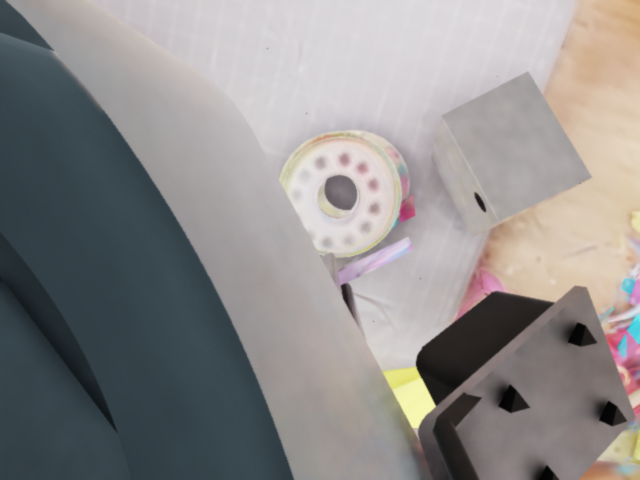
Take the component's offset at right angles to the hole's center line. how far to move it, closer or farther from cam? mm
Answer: closer, 4 mm
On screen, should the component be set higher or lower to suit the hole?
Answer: higher
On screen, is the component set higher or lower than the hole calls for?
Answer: lower
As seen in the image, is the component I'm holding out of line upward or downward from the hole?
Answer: downward
